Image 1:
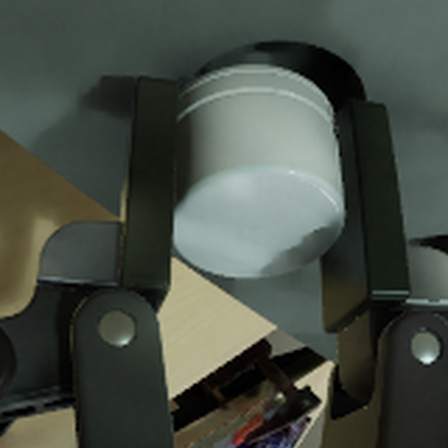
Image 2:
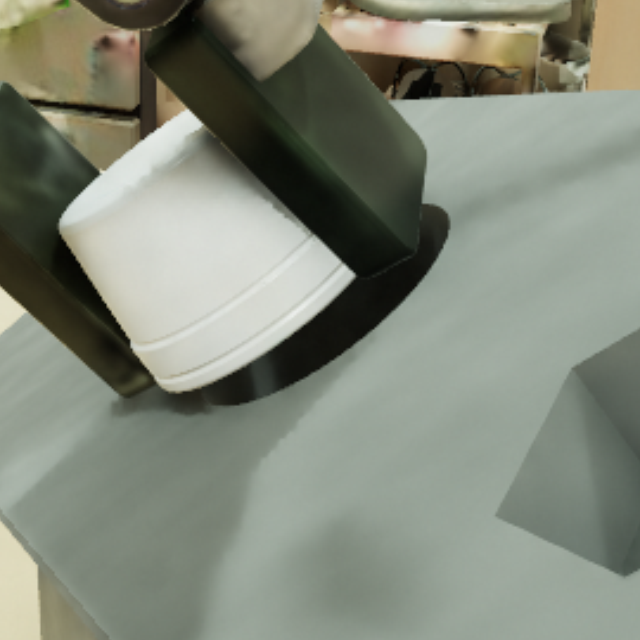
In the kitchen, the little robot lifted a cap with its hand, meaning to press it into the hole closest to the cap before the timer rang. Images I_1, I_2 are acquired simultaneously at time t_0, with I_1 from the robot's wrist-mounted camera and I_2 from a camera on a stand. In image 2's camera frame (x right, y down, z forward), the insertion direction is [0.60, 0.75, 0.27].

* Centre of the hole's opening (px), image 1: (271, 114)
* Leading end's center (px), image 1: (247, 132)
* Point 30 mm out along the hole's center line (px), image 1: (289, 247)
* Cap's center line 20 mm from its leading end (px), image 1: (255, 215)
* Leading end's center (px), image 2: (271, 304)
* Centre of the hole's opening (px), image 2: (321, 301)
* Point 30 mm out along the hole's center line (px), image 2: (168, 105)
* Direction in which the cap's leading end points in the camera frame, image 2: [0.59, 0.78, 0.22]
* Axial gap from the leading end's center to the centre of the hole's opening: 3 mm
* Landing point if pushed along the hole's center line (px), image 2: (288, 325)
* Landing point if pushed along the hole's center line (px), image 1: (246, 119)
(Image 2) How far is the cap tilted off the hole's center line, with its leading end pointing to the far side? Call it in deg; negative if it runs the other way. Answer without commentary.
-3.4
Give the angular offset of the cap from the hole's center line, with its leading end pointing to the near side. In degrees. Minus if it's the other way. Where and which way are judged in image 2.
3.4
